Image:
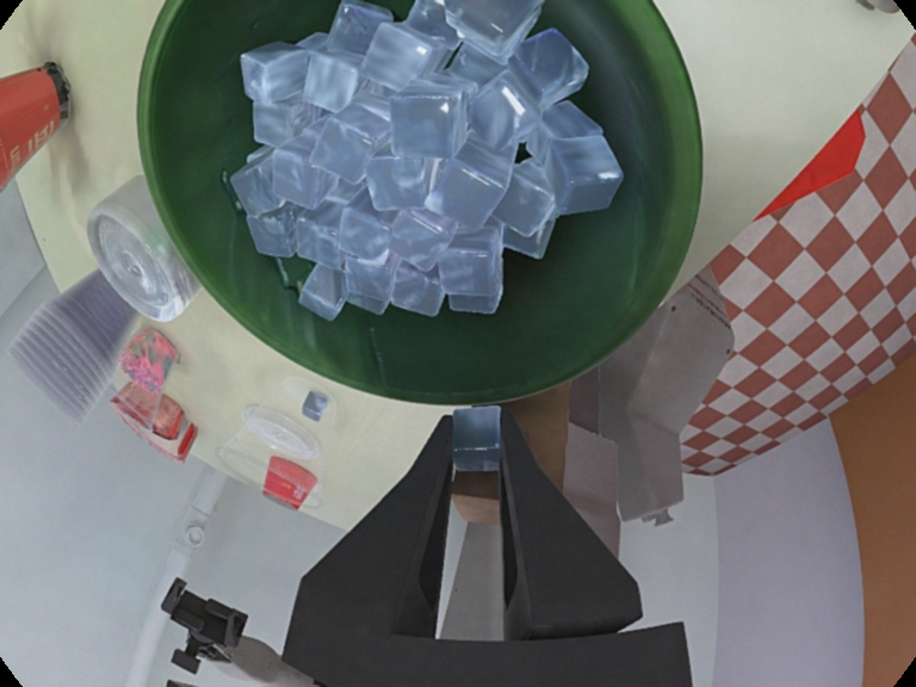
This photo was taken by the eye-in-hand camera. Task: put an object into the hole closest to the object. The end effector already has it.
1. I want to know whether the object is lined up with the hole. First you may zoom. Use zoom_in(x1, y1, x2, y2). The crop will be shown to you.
zoom_in(400, 390, 560, 550)
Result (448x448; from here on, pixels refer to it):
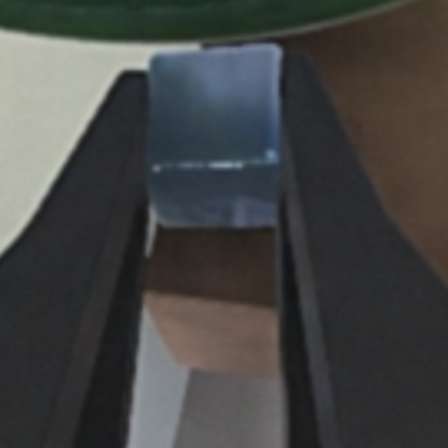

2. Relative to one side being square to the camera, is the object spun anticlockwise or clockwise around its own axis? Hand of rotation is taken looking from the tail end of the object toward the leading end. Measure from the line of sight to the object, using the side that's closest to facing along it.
clockwise

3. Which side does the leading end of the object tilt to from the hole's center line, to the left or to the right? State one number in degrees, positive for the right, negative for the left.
2

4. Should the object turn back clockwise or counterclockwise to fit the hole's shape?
clockwise

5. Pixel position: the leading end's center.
[231, 169]

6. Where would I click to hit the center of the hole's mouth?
[291, 170]

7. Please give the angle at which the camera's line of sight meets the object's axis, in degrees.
27°

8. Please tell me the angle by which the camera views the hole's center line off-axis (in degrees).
28°

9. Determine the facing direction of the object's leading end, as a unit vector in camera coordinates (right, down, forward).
[0.20, 0.67, 0.72]

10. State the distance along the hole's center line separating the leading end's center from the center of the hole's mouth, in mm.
9.1 mm

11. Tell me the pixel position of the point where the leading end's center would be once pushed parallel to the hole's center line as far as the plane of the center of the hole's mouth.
[239, 199]

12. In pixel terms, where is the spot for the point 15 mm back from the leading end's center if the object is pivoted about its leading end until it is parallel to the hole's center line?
[217, 112]
